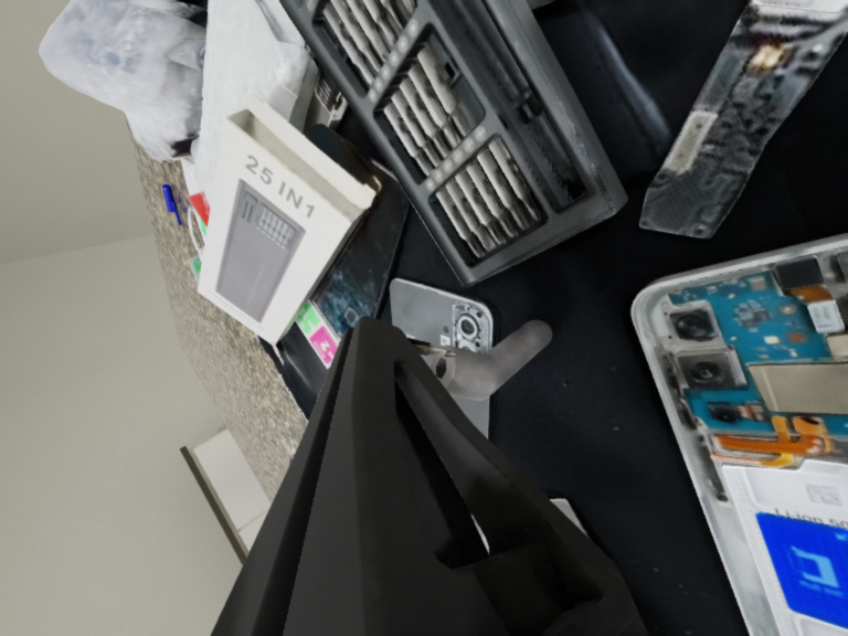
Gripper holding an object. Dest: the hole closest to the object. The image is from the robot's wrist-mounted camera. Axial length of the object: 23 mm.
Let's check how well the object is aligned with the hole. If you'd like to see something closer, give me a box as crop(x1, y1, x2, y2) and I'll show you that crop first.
crop(410, 270, 530, 390)
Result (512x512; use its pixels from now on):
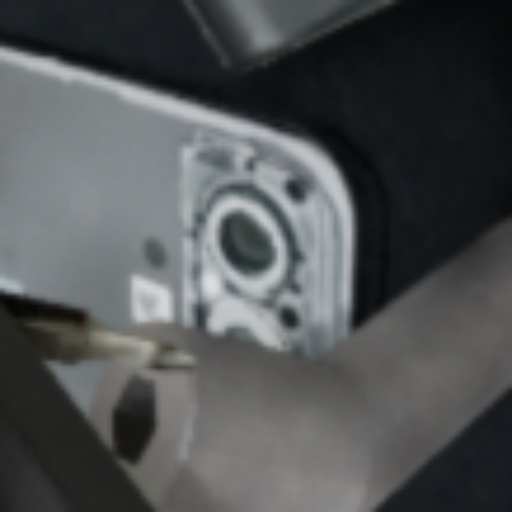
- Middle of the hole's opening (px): [134, 419]
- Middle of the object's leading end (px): [191, 362]
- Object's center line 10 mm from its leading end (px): [68, 335]
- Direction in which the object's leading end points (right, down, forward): [0.91, 0.23, 0.33]
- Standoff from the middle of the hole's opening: 0.7 mm
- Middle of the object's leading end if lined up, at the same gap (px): [126, 417]
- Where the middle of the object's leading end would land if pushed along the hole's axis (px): [199, 364]
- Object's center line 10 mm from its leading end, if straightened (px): [73, 333]

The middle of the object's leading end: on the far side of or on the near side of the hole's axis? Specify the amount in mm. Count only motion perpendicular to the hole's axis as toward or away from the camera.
Near side, 8.1 mm
